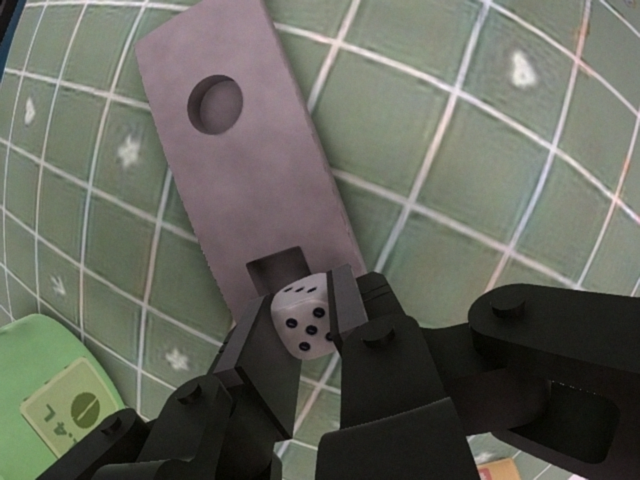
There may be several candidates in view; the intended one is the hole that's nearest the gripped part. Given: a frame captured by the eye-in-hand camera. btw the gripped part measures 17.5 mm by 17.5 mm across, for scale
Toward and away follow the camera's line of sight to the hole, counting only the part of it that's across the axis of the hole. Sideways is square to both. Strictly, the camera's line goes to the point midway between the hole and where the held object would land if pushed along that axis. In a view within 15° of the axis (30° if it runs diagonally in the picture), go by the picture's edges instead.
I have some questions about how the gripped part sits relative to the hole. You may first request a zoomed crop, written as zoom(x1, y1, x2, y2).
zoom(160, 140, 410, 390)
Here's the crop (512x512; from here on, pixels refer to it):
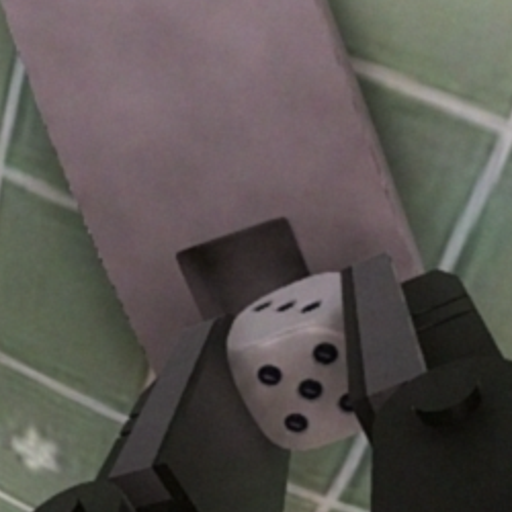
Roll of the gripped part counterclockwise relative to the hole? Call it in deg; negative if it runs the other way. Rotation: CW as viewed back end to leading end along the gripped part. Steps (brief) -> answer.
Across its leading end, its midline runs from [261, 353] to [368, 310]
Matched to the hole, that would run from [260, 350] to [369, 314]
So it's rolled about 4° counterclockwise
=> +4
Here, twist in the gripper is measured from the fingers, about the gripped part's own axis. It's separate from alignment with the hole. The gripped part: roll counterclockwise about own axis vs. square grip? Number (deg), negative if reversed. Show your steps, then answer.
Across its leading end, its midline runs from [261, 353] to [368, 310]
Square in the fingers, that would run from [261, 352] to [368, 311]
So it's rolled about 1° counterclockwise
=> +1
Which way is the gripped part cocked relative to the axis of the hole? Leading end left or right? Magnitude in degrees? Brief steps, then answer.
Leading end at [314, 332]
10 mm back along its center line: [312, 363]
If it were straight, that would be at [304, 364]
The difference has a component of 6.4 px right
At about 7.42 px/mm, that's 6.4 / 7.42 = 0.9 mm
Its back end leans asin(0.9 / 10) = 5° that way, so its leading end points left
=> 5° left
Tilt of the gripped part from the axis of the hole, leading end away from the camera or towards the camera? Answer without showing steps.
Away
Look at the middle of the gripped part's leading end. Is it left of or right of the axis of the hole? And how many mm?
12.0 mm right
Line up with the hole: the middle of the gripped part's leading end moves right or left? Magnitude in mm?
12.0 mm left
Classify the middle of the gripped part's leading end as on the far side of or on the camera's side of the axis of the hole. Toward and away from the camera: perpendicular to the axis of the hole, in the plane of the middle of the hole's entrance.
Camera's side
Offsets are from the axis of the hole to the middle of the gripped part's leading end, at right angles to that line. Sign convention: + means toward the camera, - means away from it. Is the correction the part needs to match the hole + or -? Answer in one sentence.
The correction is -.
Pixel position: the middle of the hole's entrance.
[251, 291]
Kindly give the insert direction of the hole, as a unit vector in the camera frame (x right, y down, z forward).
[0.11, -0.25, 0.96]
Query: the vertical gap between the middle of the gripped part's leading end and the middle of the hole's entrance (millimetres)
18.6
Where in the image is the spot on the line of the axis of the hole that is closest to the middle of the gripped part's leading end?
[225, 336]
